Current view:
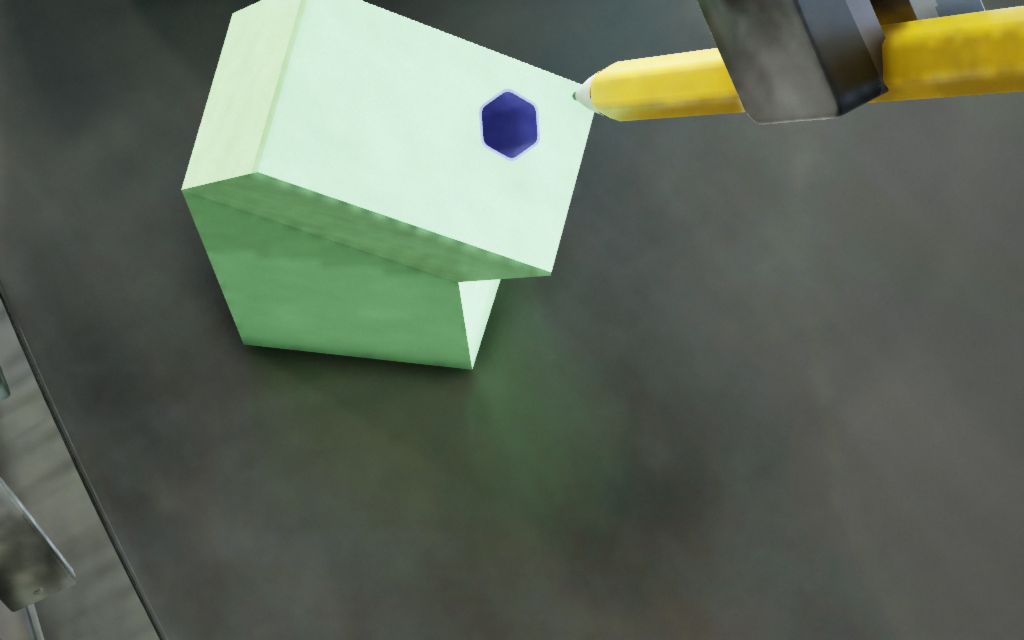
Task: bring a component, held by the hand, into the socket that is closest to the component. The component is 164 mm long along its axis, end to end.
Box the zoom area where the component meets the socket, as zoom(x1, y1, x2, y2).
zoom(350, 0, 790, 440)
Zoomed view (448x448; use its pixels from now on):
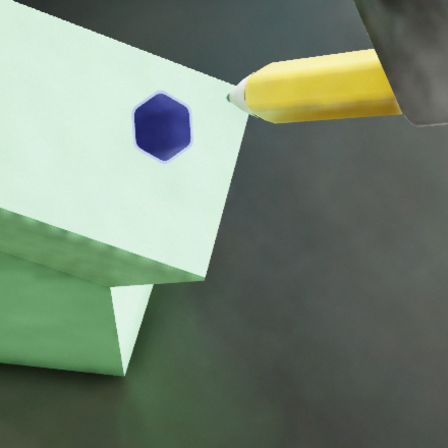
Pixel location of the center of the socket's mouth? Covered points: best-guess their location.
x=162, y=127
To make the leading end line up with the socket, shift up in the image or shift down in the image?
Down
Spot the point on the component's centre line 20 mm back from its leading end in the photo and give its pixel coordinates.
x=288, y=92
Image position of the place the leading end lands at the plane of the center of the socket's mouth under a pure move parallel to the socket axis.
x=126, y=122
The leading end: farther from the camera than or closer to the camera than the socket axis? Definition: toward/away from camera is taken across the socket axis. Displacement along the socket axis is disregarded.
Closer
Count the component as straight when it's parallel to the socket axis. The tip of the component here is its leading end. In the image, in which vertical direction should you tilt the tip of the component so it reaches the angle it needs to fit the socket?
Down
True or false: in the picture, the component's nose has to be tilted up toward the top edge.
False
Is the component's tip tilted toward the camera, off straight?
No.
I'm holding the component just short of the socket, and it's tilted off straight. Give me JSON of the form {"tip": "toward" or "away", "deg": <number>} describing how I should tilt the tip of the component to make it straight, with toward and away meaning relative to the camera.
{"tip": "toward", "deg": 5}
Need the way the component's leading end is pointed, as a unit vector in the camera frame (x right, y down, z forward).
[-0.35, -0.06, 0.94]
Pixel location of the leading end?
x=228, y=98
